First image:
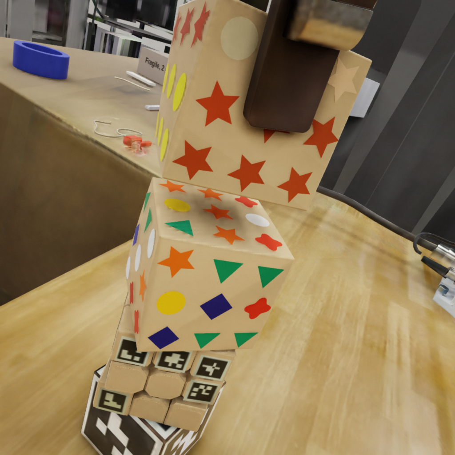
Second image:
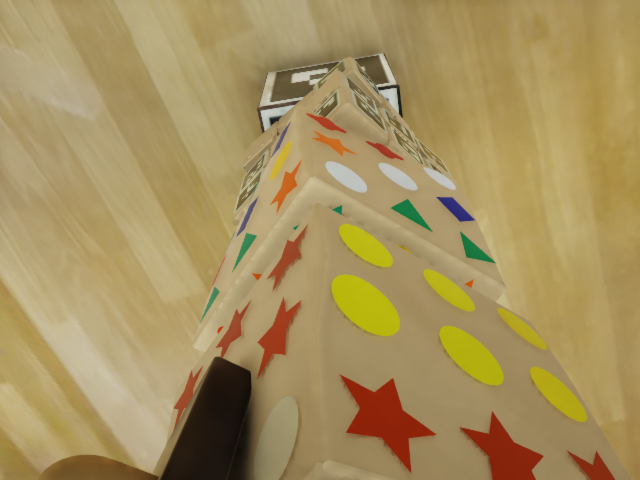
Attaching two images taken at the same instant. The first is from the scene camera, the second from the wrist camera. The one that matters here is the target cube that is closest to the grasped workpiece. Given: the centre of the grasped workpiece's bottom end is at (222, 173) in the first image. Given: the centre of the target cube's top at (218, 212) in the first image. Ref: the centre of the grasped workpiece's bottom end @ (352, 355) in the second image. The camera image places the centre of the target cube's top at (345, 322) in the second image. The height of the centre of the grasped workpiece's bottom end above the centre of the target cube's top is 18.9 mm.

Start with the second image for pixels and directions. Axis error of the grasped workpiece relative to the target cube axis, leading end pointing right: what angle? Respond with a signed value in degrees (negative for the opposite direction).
-3
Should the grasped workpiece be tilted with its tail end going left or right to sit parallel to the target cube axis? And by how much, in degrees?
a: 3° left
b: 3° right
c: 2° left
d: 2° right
a
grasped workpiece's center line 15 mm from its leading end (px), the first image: (233, 138)
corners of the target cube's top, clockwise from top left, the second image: (308, 175), (509, 292), (374, 436), (189, 350)
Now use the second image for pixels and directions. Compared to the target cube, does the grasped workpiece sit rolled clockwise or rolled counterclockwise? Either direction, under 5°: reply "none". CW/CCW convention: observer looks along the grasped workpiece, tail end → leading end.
none
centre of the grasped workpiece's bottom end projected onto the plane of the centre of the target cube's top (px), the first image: (209, 213)
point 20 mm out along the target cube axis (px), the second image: (349, 377)
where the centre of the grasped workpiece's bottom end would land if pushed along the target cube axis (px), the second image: (347, 303)
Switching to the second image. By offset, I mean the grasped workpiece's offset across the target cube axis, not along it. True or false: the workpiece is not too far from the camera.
True
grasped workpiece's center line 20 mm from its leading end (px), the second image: (364, 428)
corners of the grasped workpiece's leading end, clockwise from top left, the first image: (153, 141), (262, 169), (307, 213), (161, 180)
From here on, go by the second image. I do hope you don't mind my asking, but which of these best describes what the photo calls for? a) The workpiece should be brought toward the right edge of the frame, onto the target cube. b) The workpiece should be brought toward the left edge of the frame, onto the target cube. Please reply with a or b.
b
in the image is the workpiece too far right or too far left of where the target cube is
too far right
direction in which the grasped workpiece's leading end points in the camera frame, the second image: [-0.07, -0.53, 0.85]
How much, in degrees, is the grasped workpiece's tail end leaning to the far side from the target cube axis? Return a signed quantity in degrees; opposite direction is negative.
3
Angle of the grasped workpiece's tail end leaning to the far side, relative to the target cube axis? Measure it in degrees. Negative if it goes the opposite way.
3
